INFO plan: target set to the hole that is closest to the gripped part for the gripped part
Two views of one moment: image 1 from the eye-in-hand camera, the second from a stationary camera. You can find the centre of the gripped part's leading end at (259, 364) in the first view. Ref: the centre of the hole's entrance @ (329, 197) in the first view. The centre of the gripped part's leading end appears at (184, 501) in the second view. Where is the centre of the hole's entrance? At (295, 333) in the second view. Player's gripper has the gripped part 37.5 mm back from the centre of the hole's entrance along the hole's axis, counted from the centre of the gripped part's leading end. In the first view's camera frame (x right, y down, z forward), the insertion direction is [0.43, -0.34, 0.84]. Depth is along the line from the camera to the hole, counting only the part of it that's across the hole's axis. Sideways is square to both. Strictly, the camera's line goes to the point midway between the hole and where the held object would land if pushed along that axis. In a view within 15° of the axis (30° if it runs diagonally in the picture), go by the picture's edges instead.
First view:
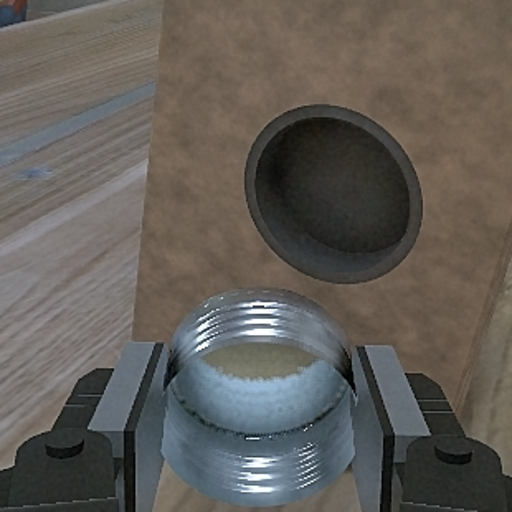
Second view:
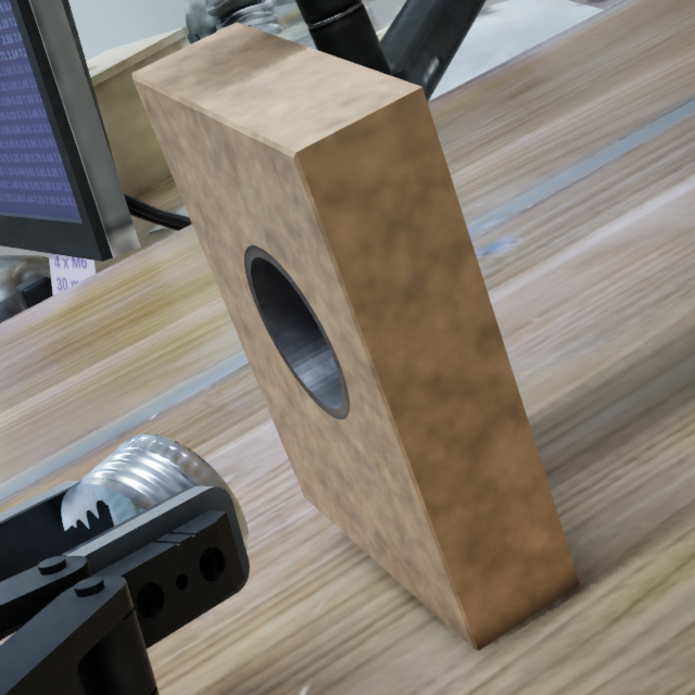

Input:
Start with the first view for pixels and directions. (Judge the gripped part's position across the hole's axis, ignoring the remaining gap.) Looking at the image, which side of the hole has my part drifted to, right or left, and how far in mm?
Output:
Right, 13.0 mm

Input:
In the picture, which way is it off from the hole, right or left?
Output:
right

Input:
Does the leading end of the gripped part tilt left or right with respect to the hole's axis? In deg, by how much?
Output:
22° left

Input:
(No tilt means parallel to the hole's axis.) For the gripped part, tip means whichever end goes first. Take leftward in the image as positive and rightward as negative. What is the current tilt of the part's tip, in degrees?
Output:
22°

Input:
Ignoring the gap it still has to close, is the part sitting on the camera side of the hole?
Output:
No

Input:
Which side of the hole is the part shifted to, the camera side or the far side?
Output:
The far side, 15.3 mm.
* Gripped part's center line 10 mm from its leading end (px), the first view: (259, 397)
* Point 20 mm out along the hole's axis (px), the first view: (292, 232)
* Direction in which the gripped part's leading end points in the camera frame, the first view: [-0.01, -0.41, 0.91]
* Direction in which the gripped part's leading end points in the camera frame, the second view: [0.56, -0.53, 0.64]
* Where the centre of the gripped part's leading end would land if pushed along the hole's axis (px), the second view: (333, 414)
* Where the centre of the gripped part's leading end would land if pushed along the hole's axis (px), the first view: (331, 279)

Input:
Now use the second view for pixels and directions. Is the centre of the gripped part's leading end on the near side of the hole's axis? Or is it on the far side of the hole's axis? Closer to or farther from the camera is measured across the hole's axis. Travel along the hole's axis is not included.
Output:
Far side

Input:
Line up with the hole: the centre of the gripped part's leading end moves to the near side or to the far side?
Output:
Near side
